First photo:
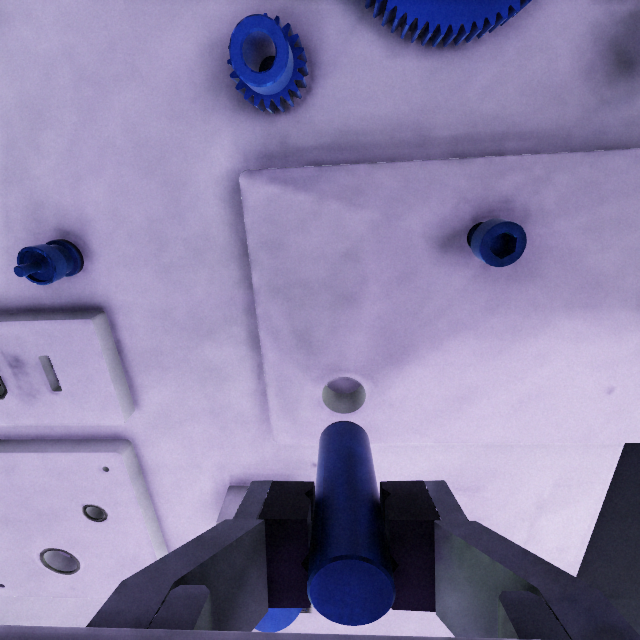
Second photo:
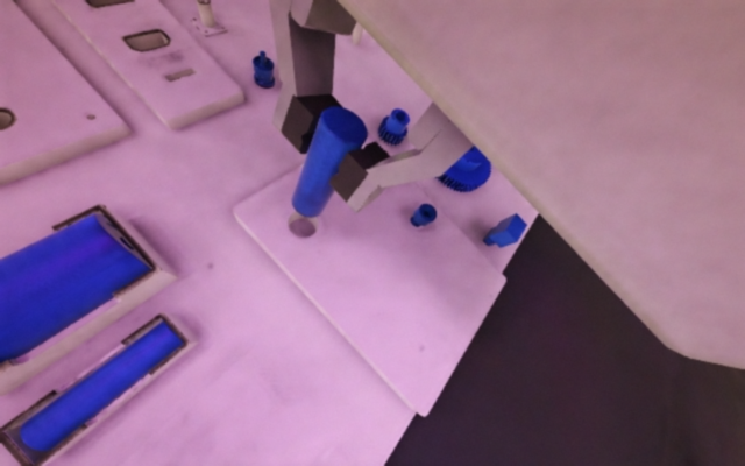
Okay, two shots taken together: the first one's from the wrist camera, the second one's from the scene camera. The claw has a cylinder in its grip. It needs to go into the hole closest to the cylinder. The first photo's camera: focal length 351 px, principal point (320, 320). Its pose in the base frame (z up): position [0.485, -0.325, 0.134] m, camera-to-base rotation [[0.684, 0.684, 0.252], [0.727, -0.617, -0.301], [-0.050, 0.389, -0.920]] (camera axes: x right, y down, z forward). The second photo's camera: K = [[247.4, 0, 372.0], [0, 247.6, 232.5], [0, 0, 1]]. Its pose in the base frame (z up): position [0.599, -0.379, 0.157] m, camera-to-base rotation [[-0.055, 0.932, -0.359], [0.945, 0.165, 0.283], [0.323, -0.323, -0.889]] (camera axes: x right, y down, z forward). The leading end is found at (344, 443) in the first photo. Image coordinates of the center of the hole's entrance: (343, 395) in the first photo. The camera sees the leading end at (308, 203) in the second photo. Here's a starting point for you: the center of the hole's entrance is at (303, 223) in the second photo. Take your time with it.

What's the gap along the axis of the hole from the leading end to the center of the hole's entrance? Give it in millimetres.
26 mm
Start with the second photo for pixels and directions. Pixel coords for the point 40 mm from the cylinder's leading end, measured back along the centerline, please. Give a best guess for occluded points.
(336, 144)
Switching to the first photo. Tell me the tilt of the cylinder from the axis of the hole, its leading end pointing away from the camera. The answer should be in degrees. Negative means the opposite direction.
11
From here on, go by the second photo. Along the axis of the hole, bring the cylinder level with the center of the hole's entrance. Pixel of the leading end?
(304, 222)
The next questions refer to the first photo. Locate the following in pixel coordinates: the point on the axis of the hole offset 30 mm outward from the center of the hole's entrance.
(344, 453)
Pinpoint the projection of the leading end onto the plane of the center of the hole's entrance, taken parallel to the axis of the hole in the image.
(343, 394)
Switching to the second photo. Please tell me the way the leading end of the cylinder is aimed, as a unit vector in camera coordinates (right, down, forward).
[-0.45, 0.42, 0.79]
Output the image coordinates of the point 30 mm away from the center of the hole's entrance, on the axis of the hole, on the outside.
(308, 200)
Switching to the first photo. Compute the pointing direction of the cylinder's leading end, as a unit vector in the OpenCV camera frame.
[0.05, -0.21, 0.98]
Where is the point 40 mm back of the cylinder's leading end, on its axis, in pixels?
(348, 550)
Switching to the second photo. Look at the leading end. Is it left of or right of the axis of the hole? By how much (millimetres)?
0 mm
